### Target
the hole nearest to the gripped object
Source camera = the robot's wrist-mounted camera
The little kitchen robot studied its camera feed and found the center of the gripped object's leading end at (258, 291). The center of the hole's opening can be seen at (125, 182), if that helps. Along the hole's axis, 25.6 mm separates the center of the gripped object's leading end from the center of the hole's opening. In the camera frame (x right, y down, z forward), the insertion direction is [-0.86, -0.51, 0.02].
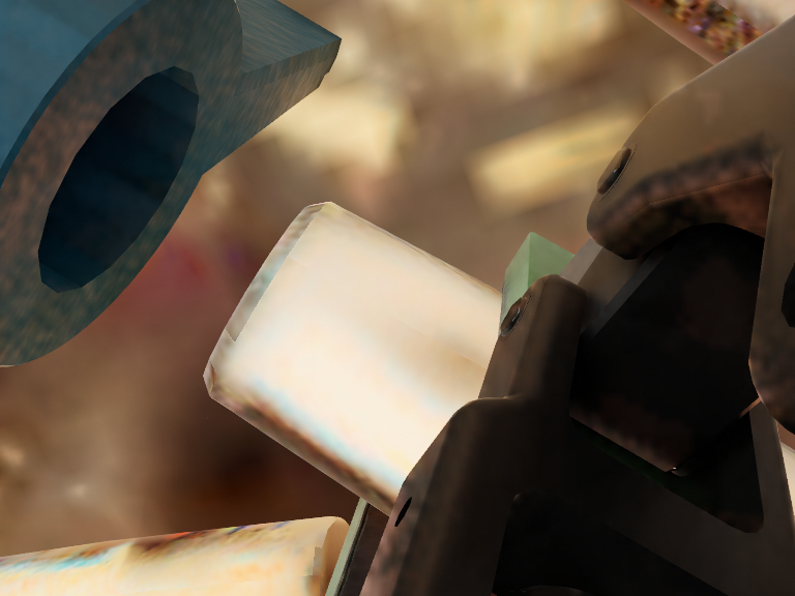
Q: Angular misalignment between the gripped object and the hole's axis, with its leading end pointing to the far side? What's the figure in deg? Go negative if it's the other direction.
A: -4

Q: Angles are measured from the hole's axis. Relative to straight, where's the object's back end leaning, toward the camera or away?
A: It's leaning away from the camera.

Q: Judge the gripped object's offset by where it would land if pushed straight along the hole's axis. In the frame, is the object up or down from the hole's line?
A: It's down from the line in the frame.

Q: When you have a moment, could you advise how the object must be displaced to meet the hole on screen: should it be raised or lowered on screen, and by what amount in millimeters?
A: Raised, 4 mm

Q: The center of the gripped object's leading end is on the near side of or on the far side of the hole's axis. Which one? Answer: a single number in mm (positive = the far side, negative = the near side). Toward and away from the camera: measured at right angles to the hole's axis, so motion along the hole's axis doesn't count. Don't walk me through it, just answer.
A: 0

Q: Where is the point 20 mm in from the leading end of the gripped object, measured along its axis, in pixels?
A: (373, 360)

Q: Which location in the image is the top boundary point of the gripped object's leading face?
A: (315, 198)

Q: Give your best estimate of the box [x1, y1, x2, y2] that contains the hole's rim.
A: [39, 66, 199, 291]

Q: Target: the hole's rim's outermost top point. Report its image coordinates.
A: (193, 74)

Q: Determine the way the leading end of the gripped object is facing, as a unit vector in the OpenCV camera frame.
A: [-0.86, -0.51, -0.05]

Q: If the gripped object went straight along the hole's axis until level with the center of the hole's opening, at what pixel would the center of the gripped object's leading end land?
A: (111, 203)

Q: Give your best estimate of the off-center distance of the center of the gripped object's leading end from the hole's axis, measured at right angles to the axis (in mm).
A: 4
